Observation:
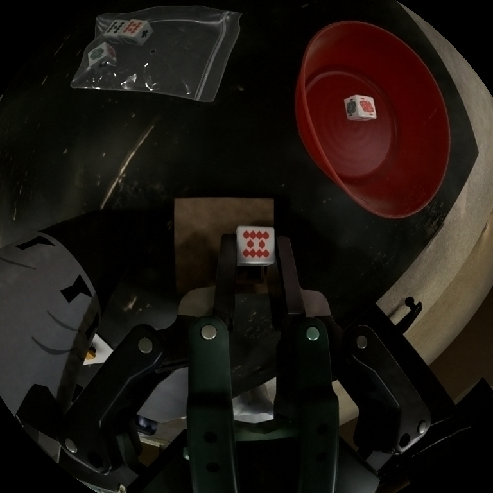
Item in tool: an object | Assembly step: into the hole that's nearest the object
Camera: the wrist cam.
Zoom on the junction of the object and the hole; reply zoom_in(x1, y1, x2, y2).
zoom_in(190, 190, 300, 300)
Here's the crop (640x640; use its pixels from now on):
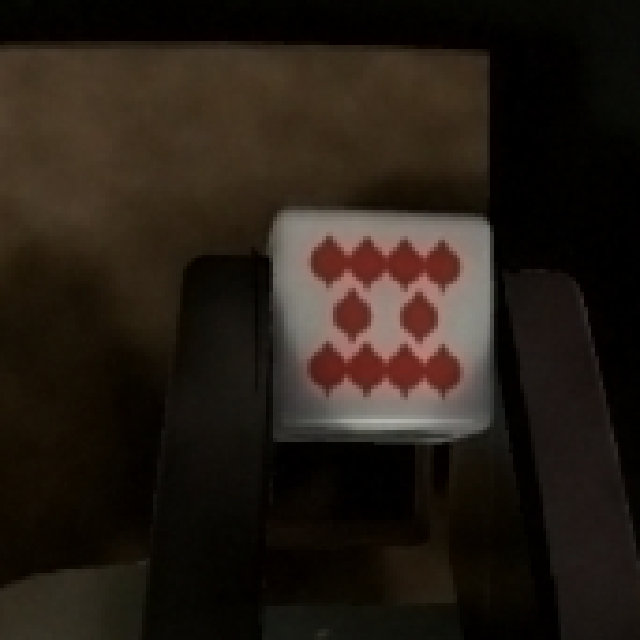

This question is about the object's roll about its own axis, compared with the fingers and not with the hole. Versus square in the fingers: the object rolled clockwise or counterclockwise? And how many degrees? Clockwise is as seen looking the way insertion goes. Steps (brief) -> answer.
Across its leading end, its midline runs from (261, 345) to (450, 349)
Square in the fingers, that would run from (261, 341) to (450, 353)
So it's rolled about 2° counterclockwise
Final answer: 2° counterclockwise

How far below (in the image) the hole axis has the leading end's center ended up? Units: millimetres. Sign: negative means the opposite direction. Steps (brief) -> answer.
Leading end at (356, 347), hole at (335, 453)
Gap along the axis ≈ 3.8 mm
Pushed straight in, it lands at (351, 342)
Its miss has a component of 110.3 px up in the image
Scale that way ≈ 11.25 px/mm
Offset = 110.3 / 11.25 = 9.8 mm
Final answer: -9.8

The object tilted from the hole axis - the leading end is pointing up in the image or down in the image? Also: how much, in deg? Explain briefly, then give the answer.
Leading end at (356, 347)
10 mm back along its center line: (374, 329)
If it were straight, that would be at (372, 362)
The difference has a component of 32.1 px up in the image
At about 13.15 px/mm, that's 32.1 / 13.15 = 2.4 mm
Its tail end leans asin(2.4 / 10) = 14° that way, so its leading end points down in the image
Final answer: 14° down

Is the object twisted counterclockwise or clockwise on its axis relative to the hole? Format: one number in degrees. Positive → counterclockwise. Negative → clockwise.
-1

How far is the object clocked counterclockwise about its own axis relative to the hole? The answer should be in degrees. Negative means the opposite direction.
-1

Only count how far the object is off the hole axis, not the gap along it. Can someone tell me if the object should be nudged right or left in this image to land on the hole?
It should be nudged left.
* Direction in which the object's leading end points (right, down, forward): [-0.11, 0.15, 0.98]
